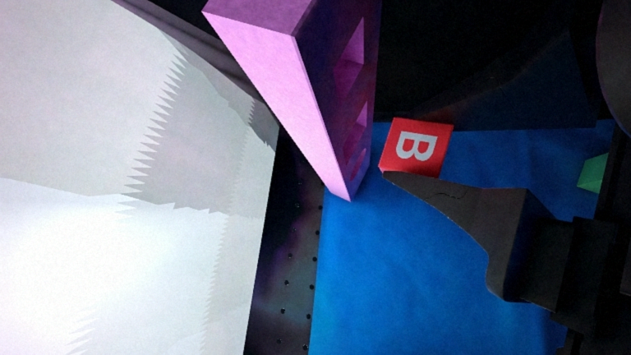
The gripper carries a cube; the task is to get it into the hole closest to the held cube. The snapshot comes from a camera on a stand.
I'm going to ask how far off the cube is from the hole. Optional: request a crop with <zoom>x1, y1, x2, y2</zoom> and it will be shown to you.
<zoom>320, 60, 480, 220</zoom>
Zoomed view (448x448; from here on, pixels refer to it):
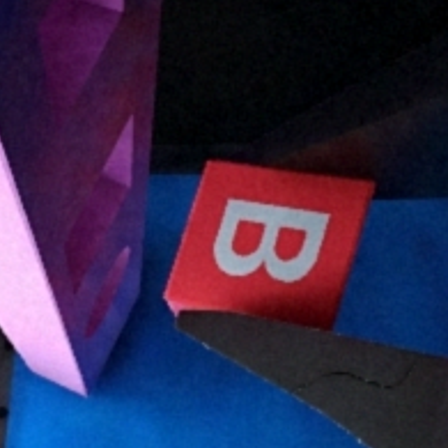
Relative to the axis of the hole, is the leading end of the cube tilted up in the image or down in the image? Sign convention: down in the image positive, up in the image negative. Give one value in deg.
10.2
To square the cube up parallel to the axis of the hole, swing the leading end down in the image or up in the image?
Up
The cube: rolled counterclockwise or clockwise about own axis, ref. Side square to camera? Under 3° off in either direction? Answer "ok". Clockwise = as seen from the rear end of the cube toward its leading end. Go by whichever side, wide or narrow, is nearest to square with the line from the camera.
Clockwise
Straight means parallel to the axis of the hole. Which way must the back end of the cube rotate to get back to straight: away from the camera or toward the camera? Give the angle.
Away from the camera, 8.0°
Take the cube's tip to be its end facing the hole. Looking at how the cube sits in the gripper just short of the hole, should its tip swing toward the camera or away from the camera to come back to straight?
Its tip should swing 8.0° toward the camera.
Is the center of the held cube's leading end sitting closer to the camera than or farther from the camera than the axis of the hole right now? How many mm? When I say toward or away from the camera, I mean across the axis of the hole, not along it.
Hard to tell from this view: somewhere between 1 mm closer and 9 mm farther. A closer look or another angle would help.
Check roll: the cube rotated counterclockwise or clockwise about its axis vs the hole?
Counterclockwise
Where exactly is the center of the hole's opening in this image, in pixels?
(101, 211)
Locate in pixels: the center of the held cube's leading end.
(194, 251)
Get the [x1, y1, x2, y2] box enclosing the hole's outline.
[63, 111, 133, 295]
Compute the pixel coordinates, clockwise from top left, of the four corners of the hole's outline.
(133, 111), (131, 185), (74, 295), (63, 245)
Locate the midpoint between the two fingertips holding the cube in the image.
(212, 260)
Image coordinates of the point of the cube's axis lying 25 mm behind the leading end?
(319, 276)
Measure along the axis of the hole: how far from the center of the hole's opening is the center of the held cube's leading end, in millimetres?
21 mm
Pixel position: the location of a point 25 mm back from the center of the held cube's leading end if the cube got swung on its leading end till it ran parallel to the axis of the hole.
(310, 297)
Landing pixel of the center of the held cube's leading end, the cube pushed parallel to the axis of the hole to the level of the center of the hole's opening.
(103, 216)
